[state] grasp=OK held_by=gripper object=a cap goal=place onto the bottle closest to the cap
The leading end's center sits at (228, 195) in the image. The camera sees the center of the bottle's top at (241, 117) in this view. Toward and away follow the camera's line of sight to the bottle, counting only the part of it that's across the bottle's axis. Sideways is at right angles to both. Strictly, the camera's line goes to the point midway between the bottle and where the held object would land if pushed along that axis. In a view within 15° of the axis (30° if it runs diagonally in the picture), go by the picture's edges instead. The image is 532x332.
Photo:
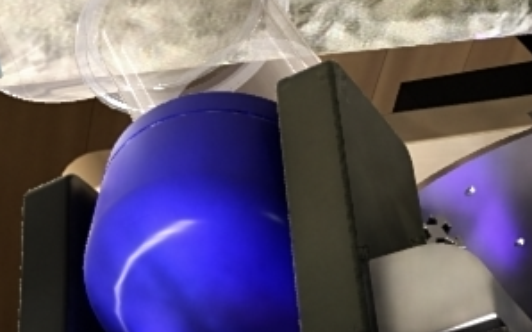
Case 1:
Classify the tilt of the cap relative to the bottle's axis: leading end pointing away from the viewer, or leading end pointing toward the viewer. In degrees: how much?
19° away
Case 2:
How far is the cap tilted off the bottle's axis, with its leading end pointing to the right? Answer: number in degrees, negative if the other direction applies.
+22
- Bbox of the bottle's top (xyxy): [149, 40, 330, 190]
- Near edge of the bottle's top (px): (207, 56)
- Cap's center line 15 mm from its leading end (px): (214, 275)
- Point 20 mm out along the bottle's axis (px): (305, 221)
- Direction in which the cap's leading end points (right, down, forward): [0.14, -0.55, 0.82]
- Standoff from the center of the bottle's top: 12.8 mm
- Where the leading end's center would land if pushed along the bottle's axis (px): (191, 130)
